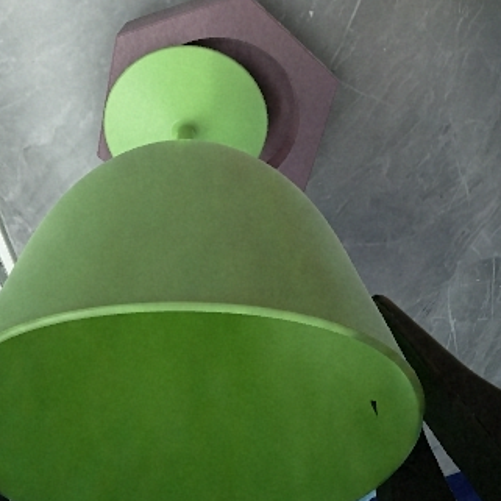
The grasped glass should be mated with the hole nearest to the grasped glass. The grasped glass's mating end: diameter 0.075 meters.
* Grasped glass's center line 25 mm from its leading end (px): [185, 147]
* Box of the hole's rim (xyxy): [131, 37, 299, 194]
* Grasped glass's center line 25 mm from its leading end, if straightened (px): [184, 148]
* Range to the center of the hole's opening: 22.7 cm
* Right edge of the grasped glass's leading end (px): [267, 121]
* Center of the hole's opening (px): [216, 120]
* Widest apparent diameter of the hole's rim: 168 px
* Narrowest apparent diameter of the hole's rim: 156 px
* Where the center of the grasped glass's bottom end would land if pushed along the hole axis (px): [185, 123]
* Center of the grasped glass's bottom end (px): [185, 125]
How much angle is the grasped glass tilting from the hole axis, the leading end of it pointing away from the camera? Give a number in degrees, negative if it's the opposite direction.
+1
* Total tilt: 1°
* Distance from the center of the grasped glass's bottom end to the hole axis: 14.2 mm
